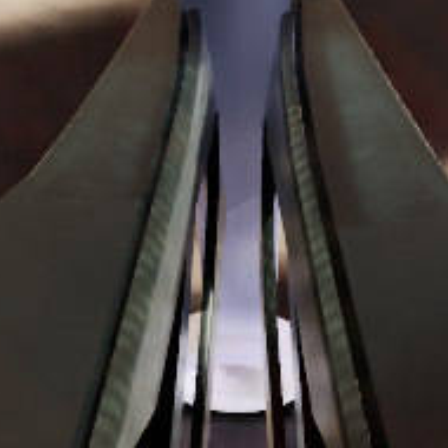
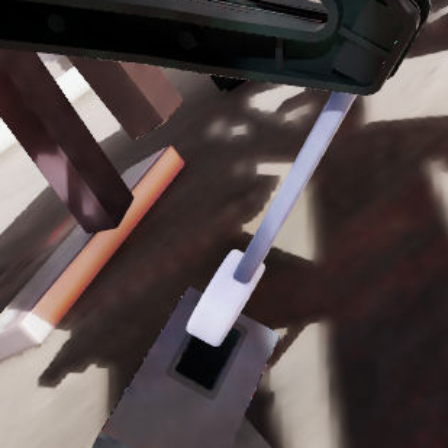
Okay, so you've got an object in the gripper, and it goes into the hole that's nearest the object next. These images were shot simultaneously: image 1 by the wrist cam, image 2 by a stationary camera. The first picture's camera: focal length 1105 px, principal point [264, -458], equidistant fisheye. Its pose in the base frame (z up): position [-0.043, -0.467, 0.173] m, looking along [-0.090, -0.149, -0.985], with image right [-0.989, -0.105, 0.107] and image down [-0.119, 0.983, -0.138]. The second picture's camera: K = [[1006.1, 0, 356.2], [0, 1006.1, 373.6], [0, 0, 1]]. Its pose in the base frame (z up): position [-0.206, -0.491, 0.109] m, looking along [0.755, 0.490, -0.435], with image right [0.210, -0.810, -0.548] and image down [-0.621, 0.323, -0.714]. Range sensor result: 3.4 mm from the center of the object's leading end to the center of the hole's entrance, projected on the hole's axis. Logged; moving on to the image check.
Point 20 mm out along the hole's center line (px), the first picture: [251, 324]
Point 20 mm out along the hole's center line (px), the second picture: [248, 277]
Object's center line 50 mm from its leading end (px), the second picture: [328, 112]
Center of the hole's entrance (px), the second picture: [208, 350]
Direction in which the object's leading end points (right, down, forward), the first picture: [0.00, 0.94, 0.34]
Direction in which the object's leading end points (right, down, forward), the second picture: [-0.48, 0.70, 0.53]
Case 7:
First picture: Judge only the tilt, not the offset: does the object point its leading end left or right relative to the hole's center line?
Right
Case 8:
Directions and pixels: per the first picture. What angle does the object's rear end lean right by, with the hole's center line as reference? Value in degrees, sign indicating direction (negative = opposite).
-7
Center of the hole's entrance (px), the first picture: [233, 390]
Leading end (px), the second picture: [206, 333]
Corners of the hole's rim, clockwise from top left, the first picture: [160, 360], [304, 364], [308, 417], [160, 414]
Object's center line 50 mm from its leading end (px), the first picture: [229, 178]
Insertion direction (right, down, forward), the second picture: [-0.45, 0.64, 0.62]
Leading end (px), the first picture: [236, 391]
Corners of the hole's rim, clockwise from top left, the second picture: [204, 311], [242, 331], [213, 391], [171, 370]
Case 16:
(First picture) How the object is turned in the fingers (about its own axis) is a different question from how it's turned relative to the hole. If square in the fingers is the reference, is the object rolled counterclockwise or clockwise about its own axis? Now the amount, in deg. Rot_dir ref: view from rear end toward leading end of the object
Clockwise, 1°
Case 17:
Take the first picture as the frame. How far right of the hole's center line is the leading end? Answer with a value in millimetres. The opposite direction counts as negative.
0.4
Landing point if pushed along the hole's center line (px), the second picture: [200, 345]
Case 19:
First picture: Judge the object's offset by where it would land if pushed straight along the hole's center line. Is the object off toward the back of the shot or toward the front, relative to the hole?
Toward the front
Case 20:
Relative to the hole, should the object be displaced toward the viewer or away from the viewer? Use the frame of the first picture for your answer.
Away from the viewer
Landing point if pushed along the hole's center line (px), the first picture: [233, 401]
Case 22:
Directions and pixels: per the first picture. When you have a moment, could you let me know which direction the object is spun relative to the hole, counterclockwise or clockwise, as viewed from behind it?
Clockwise
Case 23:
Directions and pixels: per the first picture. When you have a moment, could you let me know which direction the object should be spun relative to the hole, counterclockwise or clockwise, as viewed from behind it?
Counterclockwise
